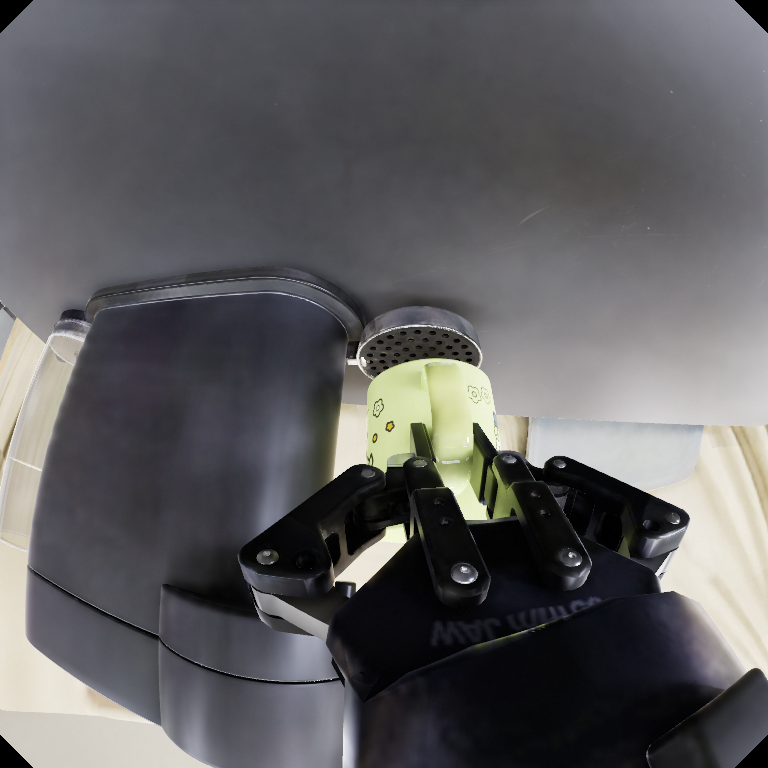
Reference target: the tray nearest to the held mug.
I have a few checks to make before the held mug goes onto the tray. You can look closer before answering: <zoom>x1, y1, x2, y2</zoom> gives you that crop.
<zoom>300, 230, 570, 500</zoom>
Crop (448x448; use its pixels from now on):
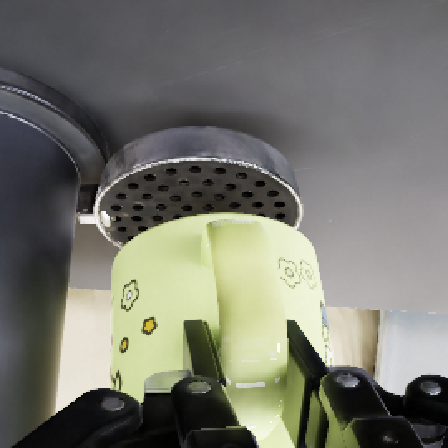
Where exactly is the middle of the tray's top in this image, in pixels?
(189, 220)
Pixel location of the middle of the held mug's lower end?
(214, 269)
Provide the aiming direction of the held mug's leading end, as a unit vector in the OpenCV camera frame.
[0.00, -0.86, 0.51]
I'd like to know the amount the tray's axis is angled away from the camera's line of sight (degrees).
60°
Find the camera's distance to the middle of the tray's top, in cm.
25.5 cm
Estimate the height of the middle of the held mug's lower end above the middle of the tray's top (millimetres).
23.4 mm
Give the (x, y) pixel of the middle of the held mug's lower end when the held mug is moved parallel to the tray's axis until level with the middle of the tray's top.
(213, 219)
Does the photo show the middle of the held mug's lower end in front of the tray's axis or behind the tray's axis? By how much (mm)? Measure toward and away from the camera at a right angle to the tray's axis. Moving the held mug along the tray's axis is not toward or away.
in front, 0.8 mm
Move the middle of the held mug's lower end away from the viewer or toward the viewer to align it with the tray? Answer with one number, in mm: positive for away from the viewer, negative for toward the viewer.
0.8
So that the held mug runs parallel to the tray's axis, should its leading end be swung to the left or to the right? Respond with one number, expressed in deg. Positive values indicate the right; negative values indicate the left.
4
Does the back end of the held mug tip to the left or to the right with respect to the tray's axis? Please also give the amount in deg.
right, 4°
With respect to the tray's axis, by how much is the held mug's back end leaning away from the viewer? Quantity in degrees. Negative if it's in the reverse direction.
-4
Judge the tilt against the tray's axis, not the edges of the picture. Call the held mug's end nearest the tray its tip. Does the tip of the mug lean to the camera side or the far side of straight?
It leans to the far side, by 4°.
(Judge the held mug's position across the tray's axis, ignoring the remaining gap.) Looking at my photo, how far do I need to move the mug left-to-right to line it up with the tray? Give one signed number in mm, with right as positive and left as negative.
-10.4 mm
